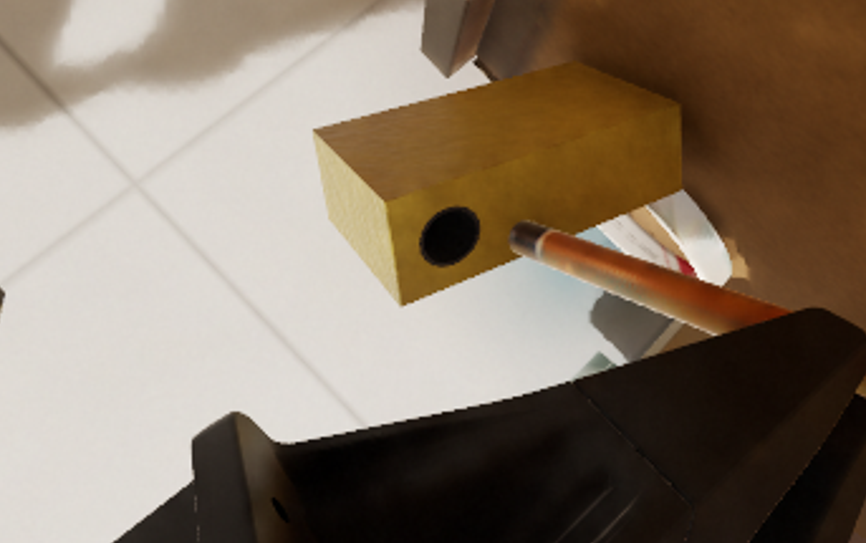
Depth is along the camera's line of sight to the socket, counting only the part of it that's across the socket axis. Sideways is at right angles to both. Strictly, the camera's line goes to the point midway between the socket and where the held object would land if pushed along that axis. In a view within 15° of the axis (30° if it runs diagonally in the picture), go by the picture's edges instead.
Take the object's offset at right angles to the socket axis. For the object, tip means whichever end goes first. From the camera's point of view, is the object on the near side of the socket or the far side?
The far side.
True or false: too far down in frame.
False
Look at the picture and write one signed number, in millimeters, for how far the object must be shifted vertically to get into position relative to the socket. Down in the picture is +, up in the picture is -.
+10 mm
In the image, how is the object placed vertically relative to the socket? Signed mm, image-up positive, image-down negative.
+10 mm
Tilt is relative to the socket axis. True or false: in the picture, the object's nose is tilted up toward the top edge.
False
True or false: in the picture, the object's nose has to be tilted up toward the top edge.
True
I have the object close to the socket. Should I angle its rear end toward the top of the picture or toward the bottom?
Bottom
